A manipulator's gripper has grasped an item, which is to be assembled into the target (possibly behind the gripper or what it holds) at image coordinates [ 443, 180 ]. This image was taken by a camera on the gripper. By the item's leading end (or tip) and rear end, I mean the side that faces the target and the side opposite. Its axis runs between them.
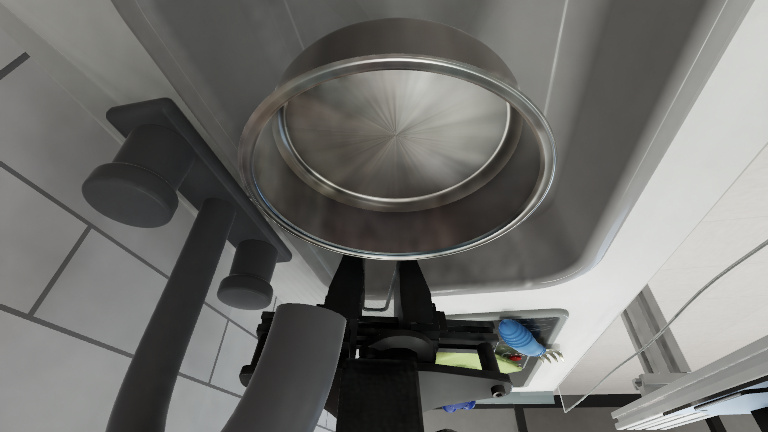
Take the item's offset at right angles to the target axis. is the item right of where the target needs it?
no
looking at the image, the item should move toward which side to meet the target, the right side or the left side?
the right side
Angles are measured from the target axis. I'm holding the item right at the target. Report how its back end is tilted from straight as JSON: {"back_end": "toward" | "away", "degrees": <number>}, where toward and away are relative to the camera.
{"back_end": "away", "degrees": 5}
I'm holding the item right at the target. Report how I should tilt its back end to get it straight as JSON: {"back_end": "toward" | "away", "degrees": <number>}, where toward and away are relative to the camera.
{"back_end": "toward", "degrees": 5}
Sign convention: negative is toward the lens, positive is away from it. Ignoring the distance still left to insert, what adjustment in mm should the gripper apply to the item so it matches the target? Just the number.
31
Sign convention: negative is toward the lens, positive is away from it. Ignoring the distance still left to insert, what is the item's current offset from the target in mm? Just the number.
-31
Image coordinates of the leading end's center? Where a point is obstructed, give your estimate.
(395, 134)
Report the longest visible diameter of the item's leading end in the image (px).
238 px
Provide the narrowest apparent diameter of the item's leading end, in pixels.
184 px
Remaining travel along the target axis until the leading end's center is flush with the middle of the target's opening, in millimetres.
4 mm
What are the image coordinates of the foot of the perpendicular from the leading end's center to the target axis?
(443, 186)
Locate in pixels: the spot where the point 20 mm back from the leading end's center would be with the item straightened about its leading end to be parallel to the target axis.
(395, 172)
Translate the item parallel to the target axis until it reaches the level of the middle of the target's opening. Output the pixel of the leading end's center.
(395, 128)
